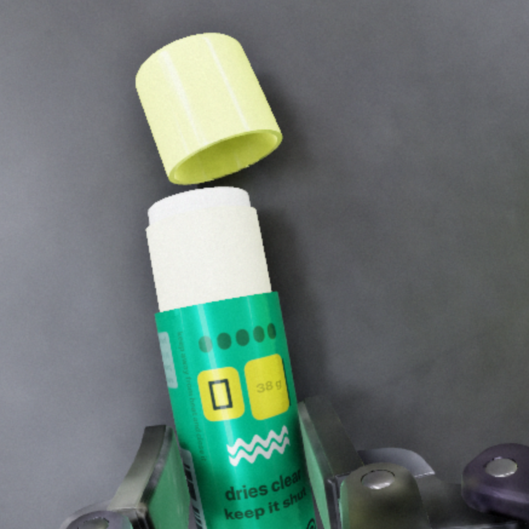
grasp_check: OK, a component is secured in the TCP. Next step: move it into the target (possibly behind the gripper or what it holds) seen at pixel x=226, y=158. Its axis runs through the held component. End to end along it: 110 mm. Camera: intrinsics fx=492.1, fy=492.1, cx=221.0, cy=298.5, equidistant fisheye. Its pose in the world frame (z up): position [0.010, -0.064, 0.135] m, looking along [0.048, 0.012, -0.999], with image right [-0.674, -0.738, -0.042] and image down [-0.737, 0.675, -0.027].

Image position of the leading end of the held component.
[197, 201]
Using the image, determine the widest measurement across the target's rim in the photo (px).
109 px
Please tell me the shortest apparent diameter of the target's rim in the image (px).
32 px
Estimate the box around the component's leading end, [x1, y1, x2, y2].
[147, 185, 247, 215]
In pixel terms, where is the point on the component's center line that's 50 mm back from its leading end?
[234, 405]
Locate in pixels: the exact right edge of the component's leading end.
[247, 192]
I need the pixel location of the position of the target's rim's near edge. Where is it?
[221, 141]
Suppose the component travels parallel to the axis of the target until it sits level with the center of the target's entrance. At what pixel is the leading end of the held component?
[186, 170]
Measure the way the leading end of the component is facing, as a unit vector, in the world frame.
[0.85, -0.53, 0.00]
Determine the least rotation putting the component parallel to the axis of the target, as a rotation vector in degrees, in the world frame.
[0, 0, 10]
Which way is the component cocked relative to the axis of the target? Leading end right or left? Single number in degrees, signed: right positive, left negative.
+10
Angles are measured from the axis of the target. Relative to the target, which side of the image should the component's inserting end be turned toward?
Left
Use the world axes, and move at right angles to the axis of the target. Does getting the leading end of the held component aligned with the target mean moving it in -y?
Yes
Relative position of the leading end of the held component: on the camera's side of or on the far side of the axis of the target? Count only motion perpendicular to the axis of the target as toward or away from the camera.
Camera's side
